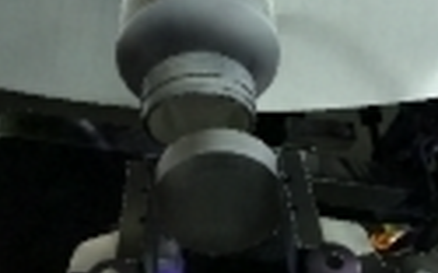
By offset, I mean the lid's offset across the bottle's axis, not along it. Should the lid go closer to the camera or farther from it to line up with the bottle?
Closer

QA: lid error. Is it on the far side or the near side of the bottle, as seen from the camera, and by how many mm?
Far side, 12.5 mm

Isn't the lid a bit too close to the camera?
No

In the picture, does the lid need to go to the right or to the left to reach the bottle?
It needs to go to the left.

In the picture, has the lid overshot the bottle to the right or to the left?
It has overshot to the right.

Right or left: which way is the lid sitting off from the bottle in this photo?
right

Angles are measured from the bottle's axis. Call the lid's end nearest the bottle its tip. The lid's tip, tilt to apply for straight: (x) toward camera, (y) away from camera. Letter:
x

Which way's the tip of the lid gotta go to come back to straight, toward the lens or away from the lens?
Toward

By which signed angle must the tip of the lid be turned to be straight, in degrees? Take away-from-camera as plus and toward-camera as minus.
-22.2°
